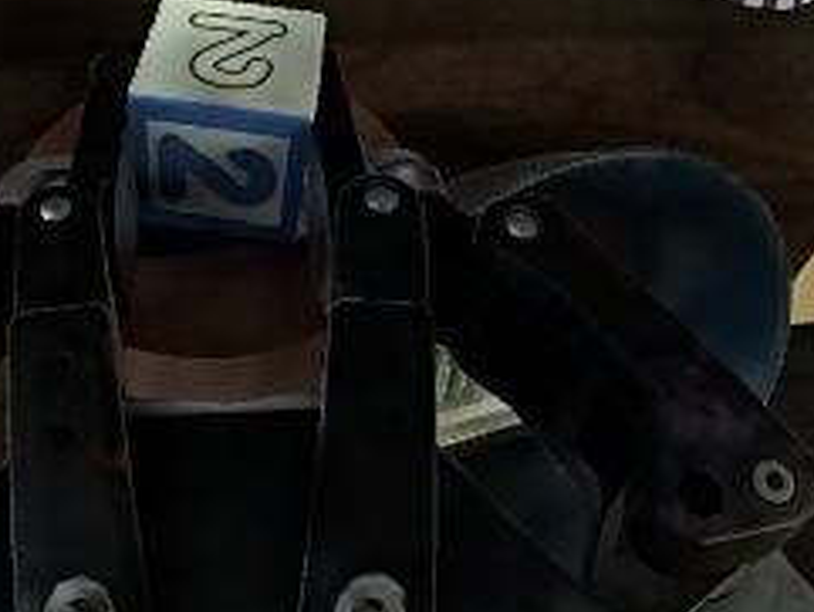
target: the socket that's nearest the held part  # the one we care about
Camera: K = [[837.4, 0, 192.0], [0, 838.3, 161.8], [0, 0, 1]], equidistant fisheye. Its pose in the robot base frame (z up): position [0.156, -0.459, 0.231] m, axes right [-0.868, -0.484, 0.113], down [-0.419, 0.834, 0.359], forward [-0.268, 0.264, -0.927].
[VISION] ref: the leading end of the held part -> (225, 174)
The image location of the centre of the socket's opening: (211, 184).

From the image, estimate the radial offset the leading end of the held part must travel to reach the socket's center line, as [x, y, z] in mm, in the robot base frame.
[2.4, 1.4, -0.5]
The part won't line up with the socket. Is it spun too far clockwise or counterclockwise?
It's spun 19° too far clockwise.
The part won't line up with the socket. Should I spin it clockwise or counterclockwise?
Spin it 19° counterclockwise.
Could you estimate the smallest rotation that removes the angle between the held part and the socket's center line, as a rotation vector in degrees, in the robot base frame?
[1, 2, 4]
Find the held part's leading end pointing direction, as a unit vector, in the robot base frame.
[-0.48, 0.79, -0.40]
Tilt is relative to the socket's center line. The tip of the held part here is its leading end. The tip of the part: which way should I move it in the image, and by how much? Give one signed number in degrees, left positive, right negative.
-4°
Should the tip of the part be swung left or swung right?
It should be swung right.
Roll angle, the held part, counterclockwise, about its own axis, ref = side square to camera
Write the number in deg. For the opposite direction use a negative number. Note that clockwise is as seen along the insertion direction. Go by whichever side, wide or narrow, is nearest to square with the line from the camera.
-6
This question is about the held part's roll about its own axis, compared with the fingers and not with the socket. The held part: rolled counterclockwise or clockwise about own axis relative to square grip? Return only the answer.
clockwise
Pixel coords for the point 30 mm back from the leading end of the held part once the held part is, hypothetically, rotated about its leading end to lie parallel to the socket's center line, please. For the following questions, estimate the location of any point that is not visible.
(220, 47)
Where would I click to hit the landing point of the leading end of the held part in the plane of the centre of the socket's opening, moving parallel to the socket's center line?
(226, 184)
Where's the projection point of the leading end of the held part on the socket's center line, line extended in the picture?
(211, 174)
